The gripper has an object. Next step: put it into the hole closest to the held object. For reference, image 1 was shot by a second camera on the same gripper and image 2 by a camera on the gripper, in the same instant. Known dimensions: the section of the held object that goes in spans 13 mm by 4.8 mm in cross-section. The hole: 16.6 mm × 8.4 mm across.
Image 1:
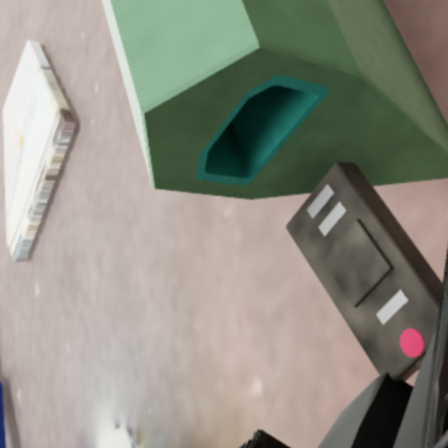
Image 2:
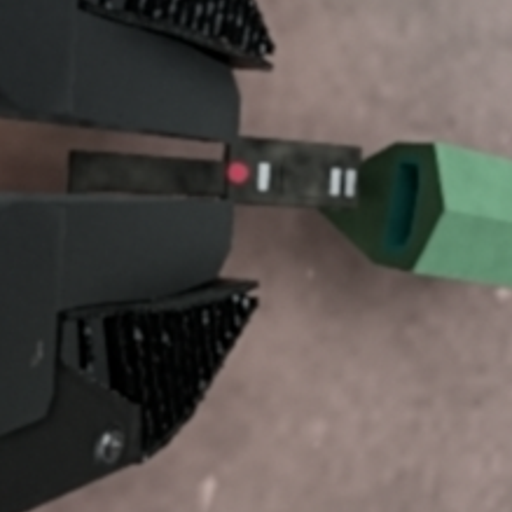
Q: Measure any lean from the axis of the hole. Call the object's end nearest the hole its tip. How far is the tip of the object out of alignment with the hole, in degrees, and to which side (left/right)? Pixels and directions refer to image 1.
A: 11 degrees, left
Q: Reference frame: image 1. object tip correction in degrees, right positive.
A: 11
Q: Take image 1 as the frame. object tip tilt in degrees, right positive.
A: -11
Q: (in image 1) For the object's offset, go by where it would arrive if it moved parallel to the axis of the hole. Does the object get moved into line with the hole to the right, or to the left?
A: left
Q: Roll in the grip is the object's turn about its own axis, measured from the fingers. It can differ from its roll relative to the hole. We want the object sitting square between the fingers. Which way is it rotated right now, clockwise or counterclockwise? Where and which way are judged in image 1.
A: Right now it's rotated clockwise, by 2°.
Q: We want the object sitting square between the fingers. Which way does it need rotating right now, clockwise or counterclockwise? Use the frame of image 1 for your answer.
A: It needs rotating counterclockwise, by 2°.
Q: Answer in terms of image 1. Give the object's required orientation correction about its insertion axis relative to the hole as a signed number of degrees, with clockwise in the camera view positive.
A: -2°
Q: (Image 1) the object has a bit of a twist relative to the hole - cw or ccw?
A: cw
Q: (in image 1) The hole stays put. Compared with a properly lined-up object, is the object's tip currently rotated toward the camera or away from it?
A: The tip is rotated 2° toward the camera.
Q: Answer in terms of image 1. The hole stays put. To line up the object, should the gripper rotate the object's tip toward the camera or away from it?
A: Rotate the tip 2° away from the camera.
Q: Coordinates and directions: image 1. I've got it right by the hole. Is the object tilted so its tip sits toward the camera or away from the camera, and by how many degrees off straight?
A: Tip toward the camera, 2°
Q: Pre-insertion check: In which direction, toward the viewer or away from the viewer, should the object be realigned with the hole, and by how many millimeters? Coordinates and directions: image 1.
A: Toward the viewer, 11 mm
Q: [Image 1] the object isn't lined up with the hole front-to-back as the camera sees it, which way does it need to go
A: forward, toward the camera
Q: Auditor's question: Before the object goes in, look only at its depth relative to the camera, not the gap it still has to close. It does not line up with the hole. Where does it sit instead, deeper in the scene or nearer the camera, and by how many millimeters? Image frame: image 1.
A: Deeper in the scene, 11 mm
